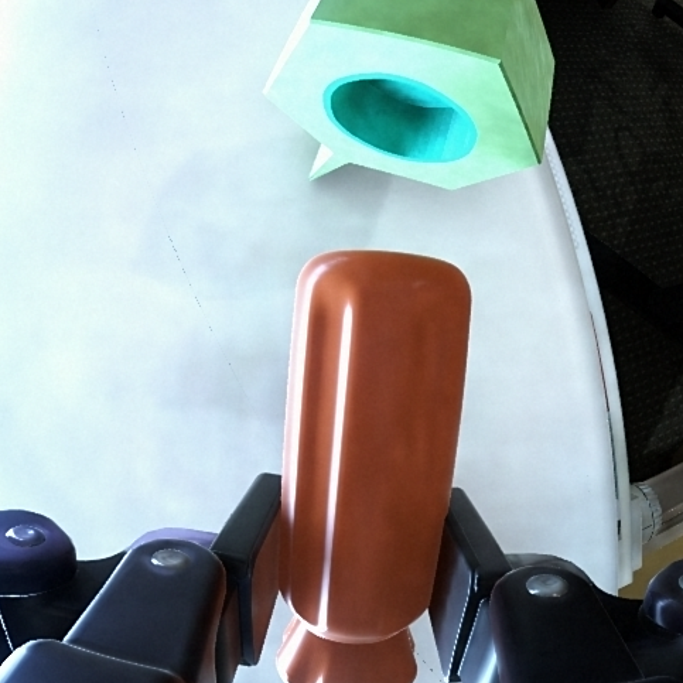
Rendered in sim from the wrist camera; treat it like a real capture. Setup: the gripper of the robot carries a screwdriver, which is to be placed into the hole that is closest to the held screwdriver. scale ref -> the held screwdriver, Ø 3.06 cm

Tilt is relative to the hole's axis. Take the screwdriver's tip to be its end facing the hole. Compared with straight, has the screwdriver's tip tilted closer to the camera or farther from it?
Closer to the camera.

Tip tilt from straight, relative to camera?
3° toward the camera.

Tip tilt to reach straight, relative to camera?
3° away from the camera.

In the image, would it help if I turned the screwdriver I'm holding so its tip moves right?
Yes

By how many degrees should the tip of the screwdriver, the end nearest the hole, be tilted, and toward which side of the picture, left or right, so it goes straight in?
12° to the right

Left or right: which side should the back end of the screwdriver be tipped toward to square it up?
Left

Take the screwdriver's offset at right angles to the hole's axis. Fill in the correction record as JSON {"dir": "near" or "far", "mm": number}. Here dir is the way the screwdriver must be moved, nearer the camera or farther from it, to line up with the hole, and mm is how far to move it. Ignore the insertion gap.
{"dir": "far", "mm": 9.3}

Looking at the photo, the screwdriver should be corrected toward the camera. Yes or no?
No

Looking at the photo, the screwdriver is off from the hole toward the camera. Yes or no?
Yes

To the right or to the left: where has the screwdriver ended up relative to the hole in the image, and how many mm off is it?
To the right, 5.8 mm
